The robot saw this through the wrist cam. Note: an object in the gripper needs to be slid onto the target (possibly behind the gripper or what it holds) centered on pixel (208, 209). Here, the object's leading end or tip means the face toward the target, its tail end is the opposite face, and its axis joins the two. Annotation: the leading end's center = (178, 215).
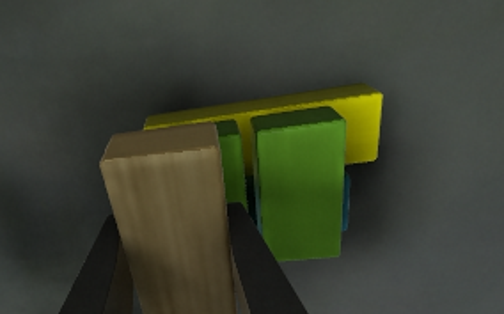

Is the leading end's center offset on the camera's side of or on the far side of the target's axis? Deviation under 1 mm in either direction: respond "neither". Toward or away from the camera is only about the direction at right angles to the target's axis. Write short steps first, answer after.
Leading end at (178, 215), target at (208, 209)
Gap along the axis ≈ 25.1 mm
Pushed straight on, it lands at (181, 174)
Its miss has a component of 35.2 px towards the camera
Scale that way ≈ 2.43 px/mm
Offset = 35.2 / 2.43 = 14.5 mm
Final answer: camera's side
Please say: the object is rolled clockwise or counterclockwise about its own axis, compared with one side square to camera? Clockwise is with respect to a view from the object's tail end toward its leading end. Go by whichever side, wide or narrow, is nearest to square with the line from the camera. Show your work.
Across its leading end, its midline runs from (133, 219) to (225, 210)
Square to the camera, that would run from (132, 213) to (225, 217)
So it's rolled about 10° counterclockwise
Final answer: counterclockwise
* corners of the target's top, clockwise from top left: (155, 144), (241, 132), (253, 265), (181, 271)
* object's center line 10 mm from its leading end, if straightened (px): (176, 237)
